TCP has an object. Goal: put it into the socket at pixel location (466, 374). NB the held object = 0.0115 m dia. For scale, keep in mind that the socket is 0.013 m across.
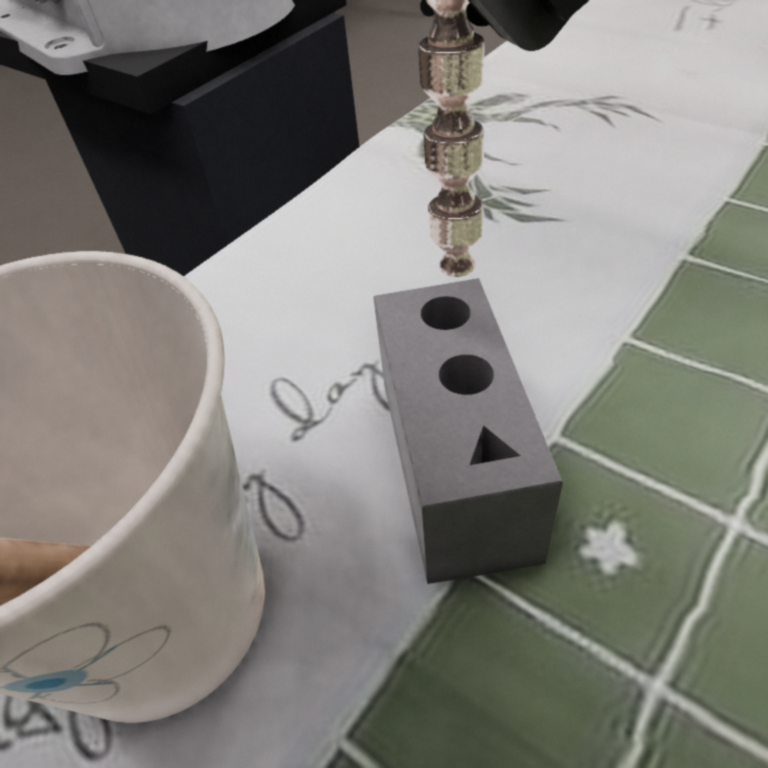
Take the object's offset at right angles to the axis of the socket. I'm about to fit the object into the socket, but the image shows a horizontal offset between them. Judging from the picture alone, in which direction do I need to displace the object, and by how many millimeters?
Right, 2.2 mm.
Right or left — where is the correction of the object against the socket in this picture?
Right
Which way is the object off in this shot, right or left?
It's off to the left.
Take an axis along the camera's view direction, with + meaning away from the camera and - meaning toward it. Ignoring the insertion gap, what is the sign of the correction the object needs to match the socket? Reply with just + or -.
-
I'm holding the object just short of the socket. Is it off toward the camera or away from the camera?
It's off away from the camera.
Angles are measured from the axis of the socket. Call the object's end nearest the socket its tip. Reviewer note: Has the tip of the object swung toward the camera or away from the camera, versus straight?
The tip has swung 4° toward the camera.
